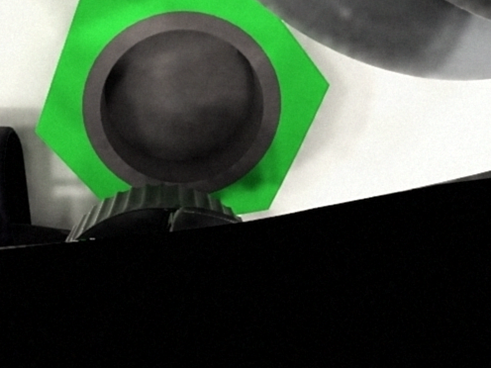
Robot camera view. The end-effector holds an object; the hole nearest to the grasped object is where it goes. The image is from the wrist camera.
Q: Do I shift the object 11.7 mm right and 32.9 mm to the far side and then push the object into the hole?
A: Not yet. That move goes the wrong way. Tilt the object's tail end 9.0 deg to the far side, pivoting on its leading end. Shift the object 11.7 mm right and 32.9 mm to the near side. Then slide it straight in.
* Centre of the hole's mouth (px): x=182, y=110
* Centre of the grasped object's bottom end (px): x=160, y=276
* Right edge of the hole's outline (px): x=263, y=104
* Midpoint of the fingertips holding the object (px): x=160, y=286
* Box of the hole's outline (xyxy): [100, 29, 263, 182]
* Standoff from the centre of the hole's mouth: 71.6 mm
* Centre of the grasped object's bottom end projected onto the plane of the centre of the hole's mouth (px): x=159, y=180
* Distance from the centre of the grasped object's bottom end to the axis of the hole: 34.9 mm
